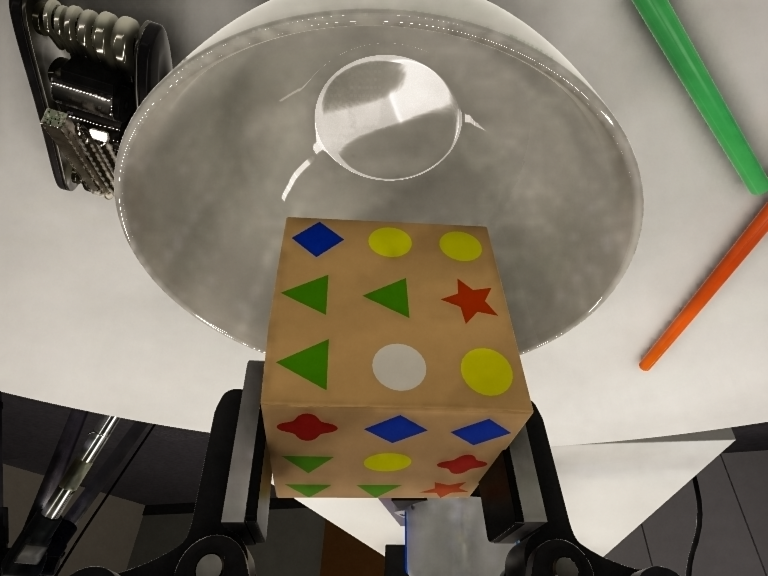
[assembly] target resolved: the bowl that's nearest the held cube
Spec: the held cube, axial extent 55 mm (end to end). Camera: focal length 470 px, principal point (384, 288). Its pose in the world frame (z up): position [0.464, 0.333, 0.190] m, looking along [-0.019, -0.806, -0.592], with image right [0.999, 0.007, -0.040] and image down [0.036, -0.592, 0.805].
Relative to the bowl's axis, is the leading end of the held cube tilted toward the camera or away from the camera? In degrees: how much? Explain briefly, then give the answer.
Leading end at (379, 285)
50 mm back along its center line: (386, 442)
If it were straight, that would be at (370, 448)
The difference has a component of 5.9 px toward the camera
At about 1.33 px/mm, that's 5.9 / 1.33 = 4.4 mm
Its back end leans asin(4.4 / 50) = 5° that way, so its leading end points away from the camera
Answer: away, 5°
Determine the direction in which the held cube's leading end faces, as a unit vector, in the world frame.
[-0.08, -0.09, -0.99]
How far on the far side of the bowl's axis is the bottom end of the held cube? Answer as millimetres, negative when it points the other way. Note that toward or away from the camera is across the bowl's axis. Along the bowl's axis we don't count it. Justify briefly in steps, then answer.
Leading end at (379, 285), bowl at (379, 268)
Gap along the axis ≈ 6.4 mm
Pushed straight in, it lands at (380, 269)
Its miss has a component of 0.6 px away from the camera
Scale that way ≈ 1.97 px/mm
Offset = 0.6 / 1.97 = 0.3 mm
Answer: 0.3
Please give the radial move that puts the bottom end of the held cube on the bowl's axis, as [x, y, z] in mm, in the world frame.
[-0.3, 0.3, 0.0]
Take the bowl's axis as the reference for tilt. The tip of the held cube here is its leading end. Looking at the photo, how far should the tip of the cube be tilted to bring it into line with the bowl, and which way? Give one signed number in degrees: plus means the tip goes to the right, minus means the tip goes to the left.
4°
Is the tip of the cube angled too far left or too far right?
Too far left
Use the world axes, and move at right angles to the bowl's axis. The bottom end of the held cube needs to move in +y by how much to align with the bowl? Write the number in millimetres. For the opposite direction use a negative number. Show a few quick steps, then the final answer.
Move right ≈ -0.3 mm, along [1.00, -0.04, 0.00]
Move away from the camera ≈ -0.3 mm, along [-0.04, -1.00, 0.00]
y: -0.3 × -0.04 + -0.3 × -1.0 = 0.3 mm
Answer: 0.3
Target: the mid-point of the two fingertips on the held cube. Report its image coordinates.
(383, 369)
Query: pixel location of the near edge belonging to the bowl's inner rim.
(393, 25)
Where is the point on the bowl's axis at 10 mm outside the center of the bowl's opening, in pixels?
(377, 294)
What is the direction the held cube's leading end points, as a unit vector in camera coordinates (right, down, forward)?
[-0.04, -0.75, 0.66]
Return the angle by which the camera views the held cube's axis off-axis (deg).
48°
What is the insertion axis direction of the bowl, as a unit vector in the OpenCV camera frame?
[0.04, -0.81, 0.59]
